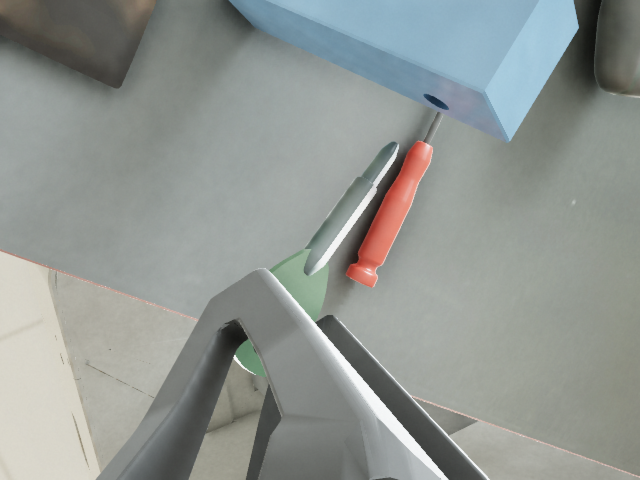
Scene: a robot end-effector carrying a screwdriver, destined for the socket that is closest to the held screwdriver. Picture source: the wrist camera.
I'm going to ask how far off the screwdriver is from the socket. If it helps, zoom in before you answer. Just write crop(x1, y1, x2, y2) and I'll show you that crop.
crop(270, 50, 460, 240)
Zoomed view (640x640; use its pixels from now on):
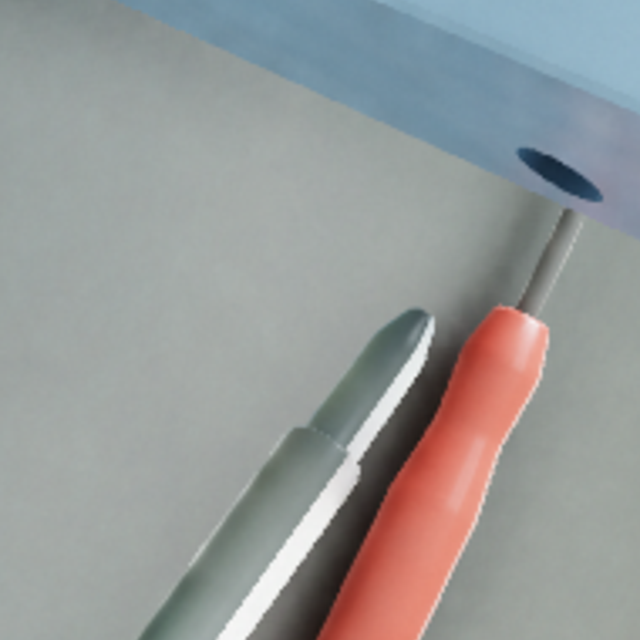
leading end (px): (424, 314)
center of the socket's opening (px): (559, 174)
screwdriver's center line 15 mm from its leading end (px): (303, 480)
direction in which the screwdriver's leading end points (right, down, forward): [0.56, -0.77, 0.31]
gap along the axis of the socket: 11 mm
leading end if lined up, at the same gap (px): (469, 323)
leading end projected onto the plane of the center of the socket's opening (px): (510, 172)
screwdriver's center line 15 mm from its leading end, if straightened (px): (308, 504)
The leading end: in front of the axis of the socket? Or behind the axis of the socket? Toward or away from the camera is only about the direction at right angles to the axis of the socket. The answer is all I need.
behind
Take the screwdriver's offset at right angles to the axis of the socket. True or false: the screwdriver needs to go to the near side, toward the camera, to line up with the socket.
True
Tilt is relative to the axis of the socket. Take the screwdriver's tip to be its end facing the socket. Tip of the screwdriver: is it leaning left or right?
Right.
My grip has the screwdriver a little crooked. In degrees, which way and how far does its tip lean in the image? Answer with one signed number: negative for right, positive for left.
-4°
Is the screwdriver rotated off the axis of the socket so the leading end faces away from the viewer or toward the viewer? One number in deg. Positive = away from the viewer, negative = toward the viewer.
+18
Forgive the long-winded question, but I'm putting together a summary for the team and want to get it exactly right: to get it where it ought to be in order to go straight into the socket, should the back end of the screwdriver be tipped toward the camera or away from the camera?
Away
